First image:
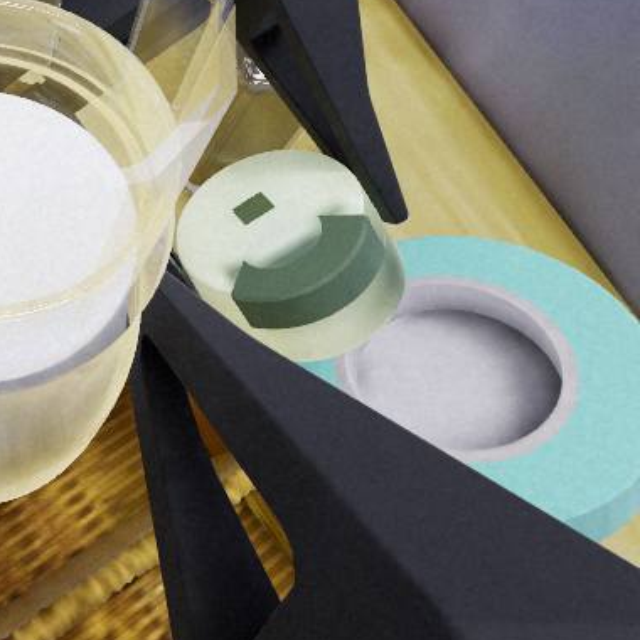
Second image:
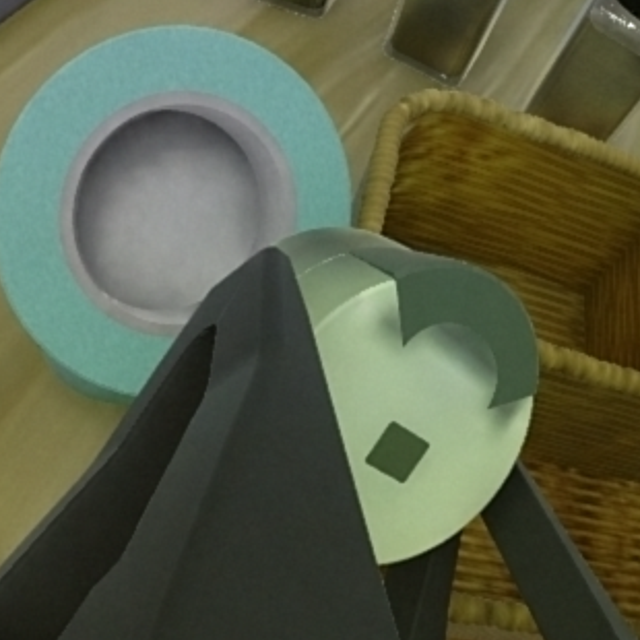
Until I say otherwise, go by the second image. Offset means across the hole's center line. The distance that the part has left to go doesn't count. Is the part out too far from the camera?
Yes
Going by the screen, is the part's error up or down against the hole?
The error is down on the screen.
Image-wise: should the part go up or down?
Up
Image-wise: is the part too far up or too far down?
Too far down
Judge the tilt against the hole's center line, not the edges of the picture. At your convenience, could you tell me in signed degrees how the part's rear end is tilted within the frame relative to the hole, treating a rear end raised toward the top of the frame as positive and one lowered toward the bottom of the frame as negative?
-3°
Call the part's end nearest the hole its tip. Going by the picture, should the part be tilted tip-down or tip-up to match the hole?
tip-down
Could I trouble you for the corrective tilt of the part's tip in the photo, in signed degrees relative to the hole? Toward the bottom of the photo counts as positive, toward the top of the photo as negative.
+3°
